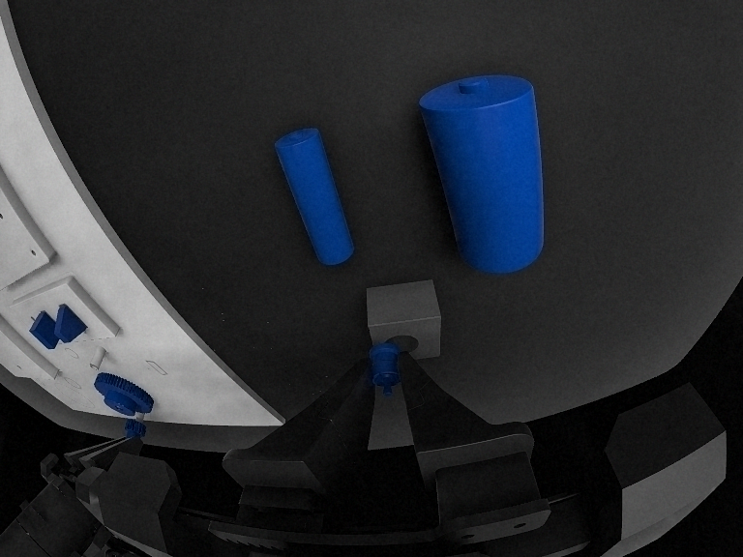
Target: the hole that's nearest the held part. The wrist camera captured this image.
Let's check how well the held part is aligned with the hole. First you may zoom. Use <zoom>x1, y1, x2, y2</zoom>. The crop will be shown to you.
<zoom>350, 300, 460, 410</zoom>
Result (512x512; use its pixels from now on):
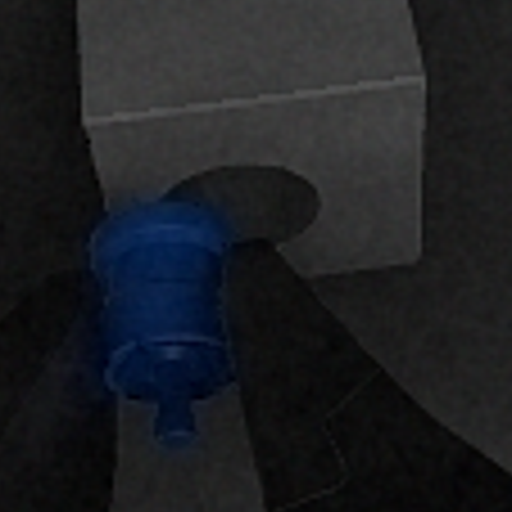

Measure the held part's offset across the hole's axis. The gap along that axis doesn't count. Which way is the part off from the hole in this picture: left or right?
left

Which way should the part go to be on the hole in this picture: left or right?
right

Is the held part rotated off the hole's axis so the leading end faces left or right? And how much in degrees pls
0°

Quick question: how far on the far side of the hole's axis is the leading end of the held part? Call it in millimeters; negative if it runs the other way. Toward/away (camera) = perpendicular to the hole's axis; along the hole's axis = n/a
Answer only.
-1.7

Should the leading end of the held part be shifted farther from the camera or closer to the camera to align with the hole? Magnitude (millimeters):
Farther, 1.7 mm

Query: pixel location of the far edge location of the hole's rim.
[240, 255]

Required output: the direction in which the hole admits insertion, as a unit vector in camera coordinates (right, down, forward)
[-0.04, -0.70, 0.72]

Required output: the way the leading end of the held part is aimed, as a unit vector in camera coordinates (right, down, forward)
[-0.03, -0.69, 0.73]

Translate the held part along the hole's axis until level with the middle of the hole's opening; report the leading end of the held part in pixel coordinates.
[161, 209]

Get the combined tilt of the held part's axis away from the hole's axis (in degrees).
1°
